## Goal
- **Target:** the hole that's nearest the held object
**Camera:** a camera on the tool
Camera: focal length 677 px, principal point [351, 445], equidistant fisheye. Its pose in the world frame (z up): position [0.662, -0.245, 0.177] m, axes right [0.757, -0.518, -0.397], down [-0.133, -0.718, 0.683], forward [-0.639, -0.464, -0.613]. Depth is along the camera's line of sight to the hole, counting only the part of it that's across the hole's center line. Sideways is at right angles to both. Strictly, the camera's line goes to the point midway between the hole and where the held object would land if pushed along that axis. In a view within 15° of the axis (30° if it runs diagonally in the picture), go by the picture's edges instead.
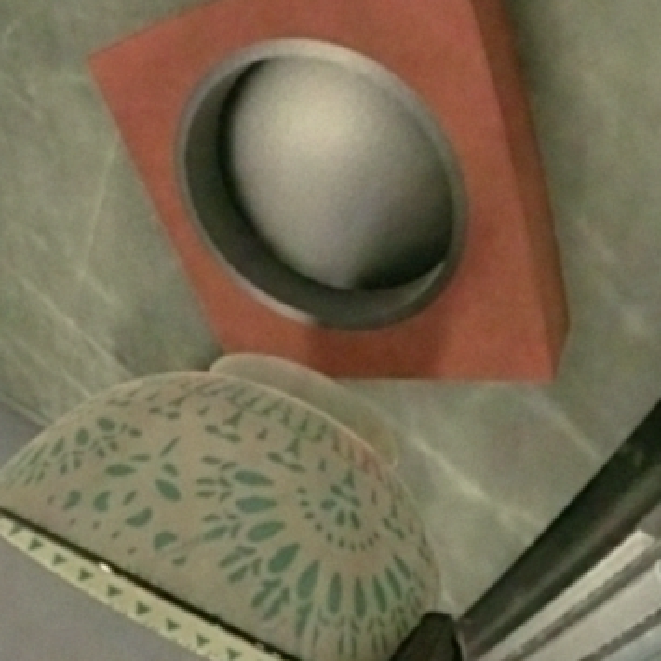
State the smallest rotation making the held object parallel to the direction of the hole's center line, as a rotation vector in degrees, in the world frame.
[-11, 9, 0]

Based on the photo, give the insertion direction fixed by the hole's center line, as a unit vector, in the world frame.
[0.00, 0.00, -1.00]

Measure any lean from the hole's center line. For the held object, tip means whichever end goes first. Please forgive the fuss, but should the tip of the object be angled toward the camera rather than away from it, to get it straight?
No

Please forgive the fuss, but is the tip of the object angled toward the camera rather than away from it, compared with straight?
Yes

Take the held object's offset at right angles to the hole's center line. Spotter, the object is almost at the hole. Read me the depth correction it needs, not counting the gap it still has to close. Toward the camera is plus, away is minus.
+24.1 mm

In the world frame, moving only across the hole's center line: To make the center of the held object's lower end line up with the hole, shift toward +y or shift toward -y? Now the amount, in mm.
+y, 42.2 mm
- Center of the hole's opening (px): [308, 197]
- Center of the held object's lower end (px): [302, 417]
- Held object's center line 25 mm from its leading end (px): [259, 501]
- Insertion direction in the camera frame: [0.40, -0.68, 0.61]
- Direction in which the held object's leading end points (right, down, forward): [0.39, -0.82, 0.41]
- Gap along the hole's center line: 41.0 mm
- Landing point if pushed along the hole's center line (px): [364, 327]
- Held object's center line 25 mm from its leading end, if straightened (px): [256, 488]
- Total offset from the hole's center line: 43.0 mm
